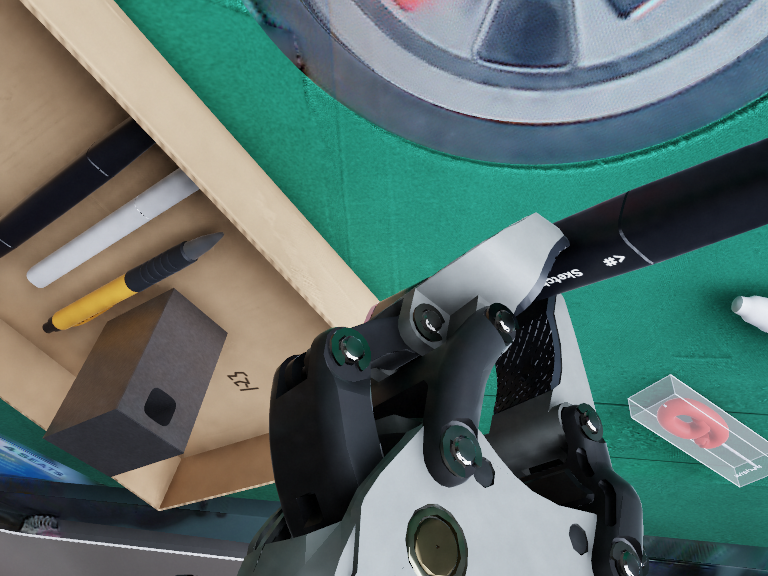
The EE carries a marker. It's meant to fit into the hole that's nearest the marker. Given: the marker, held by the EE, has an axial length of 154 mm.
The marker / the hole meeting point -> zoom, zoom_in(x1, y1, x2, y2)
zoom_in(80, 210, 430, 560)
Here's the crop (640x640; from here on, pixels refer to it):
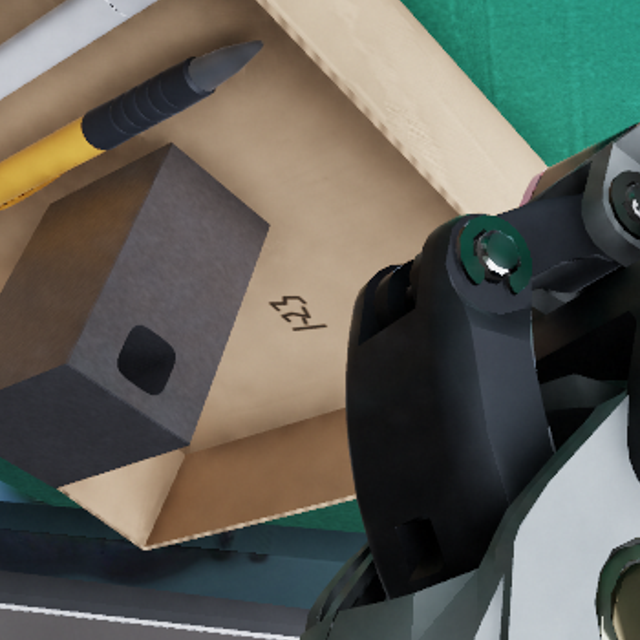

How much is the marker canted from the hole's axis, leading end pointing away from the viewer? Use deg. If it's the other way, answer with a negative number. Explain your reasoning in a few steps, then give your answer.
If it were straight, the marker would be seen about 61° from end-on
It's seen about 33° from end-on
Its back end leans 61 - 33 = 28° toward the viewer, so its leading end points away from the viewer
So: +28

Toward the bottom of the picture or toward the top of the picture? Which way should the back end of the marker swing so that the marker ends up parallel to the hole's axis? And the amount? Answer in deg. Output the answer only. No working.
0°

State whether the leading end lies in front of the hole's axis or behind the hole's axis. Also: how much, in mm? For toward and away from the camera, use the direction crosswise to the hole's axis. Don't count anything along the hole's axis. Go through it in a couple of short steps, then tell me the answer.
Leading end at [546, 208], hole at [147, 359]
Gap along the axis ≈ 125.3 mm
Pushed straight in, it lands at [149, 360]
Its miss has a component of 2.4 px away from the viewer
Scale that way ≈ 3.16 px/mm
Offset = 2.4 / 3.16 = 0.8 mm
So: behind, 0.8 mm

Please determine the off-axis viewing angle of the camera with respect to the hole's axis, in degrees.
41°

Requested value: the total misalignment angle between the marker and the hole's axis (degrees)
27°
